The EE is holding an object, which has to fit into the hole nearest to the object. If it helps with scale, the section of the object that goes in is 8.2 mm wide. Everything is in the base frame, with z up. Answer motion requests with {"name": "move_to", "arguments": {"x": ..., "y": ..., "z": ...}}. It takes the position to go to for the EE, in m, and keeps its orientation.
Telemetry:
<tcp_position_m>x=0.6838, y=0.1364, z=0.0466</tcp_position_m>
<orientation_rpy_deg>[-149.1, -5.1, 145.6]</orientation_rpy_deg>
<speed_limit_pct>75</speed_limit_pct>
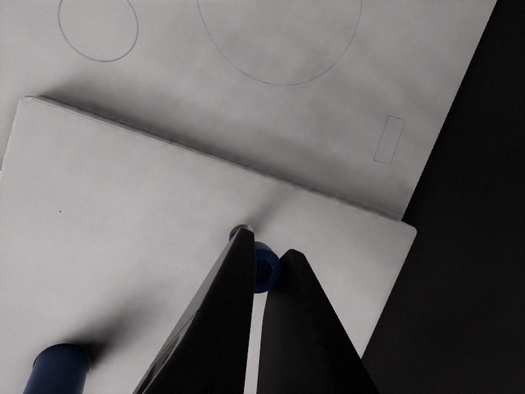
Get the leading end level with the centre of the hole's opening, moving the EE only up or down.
{"name": "move_to", "arguments": {"x": 0.6838, "y": 0.1364, "z": 0.0435}}

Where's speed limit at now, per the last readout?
75%
